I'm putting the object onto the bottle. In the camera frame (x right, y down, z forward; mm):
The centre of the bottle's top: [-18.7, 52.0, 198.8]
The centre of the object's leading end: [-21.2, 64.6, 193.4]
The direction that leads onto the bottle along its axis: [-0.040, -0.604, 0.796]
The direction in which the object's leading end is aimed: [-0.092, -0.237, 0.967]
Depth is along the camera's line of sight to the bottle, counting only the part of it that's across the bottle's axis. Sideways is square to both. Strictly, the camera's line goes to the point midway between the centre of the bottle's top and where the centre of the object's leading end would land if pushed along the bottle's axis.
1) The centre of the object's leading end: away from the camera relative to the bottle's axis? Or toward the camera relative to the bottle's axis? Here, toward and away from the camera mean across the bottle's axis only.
Away
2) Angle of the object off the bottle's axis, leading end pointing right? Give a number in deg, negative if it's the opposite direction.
-1
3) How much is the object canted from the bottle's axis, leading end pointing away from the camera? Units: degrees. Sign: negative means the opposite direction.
24
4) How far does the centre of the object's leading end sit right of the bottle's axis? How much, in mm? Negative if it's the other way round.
-2.4
